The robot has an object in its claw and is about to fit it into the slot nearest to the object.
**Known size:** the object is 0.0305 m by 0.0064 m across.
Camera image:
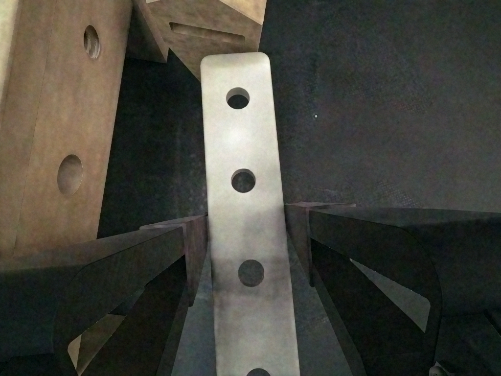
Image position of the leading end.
[234, 56]
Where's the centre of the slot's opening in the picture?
[207, 33]
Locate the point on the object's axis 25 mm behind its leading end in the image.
[238, 108]
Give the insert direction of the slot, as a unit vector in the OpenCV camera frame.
[0.15, -0.99, 0.04]
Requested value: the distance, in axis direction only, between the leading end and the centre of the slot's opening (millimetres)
3 mm
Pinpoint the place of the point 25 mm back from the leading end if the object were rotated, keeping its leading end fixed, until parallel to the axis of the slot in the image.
[226, 111]
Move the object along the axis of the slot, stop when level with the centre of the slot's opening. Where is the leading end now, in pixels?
[236, 49]
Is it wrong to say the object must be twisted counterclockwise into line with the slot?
Yes
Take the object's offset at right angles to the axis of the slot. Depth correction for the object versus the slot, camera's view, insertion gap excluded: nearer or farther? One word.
nearer
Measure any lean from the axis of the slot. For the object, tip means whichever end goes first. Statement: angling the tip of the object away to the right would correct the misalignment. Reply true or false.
true
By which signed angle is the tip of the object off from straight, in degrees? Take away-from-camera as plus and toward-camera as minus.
+10°
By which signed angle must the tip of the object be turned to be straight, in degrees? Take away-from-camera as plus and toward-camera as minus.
-10°
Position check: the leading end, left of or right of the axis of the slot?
right
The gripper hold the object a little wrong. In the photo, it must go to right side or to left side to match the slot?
Left side
